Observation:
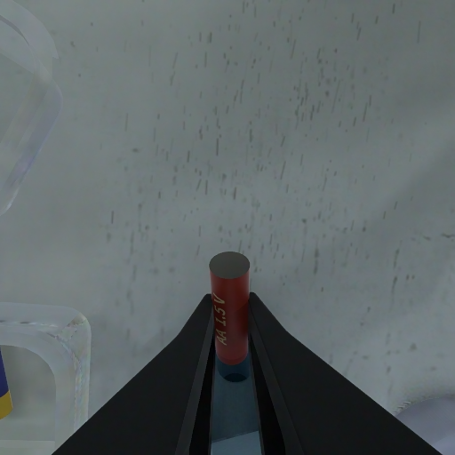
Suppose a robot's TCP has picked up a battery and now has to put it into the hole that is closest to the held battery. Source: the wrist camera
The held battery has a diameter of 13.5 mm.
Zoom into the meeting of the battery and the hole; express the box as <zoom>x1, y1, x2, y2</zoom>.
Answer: <zoom>170, 250, 360, 440</zoom>
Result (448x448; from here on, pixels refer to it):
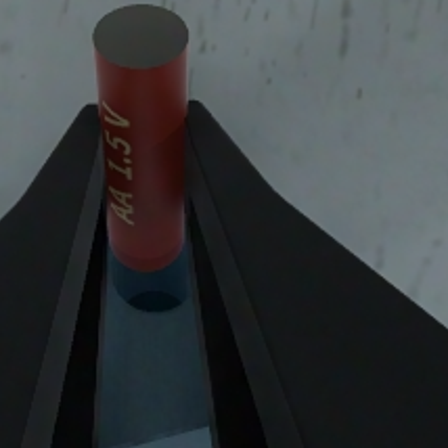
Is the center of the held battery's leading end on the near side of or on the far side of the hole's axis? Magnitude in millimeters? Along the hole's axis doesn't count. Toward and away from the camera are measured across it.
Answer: 4.0 mm to the near side
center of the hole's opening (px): [154, 268]
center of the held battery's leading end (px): [146, 239]
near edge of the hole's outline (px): [154, 312]
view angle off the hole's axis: 30 deg
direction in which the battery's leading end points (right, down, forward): [0.03, 0.83, 0.56]
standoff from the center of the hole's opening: 16.4 mm
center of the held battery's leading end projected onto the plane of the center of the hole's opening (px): [147, 288]
